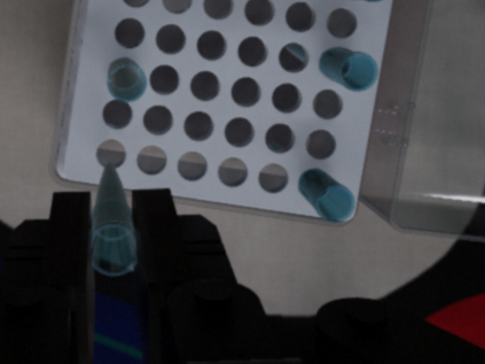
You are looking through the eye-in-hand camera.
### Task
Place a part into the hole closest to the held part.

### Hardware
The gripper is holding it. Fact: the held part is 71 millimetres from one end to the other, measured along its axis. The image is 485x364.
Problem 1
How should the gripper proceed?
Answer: Move the part 1.8 mm up in the image. Then push it straight in.
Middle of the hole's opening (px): [111, 153]
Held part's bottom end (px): [109, 164]
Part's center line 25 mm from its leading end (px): [110, 186]
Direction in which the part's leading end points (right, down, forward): [0.02, -0.06, 1.00]
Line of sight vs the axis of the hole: 12°
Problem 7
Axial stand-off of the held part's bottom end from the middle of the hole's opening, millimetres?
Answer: Unclear when looking along the axis: probably 0 to 14 mm. A side view would settle it.
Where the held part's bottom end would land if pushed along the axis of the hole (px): [109, 160]
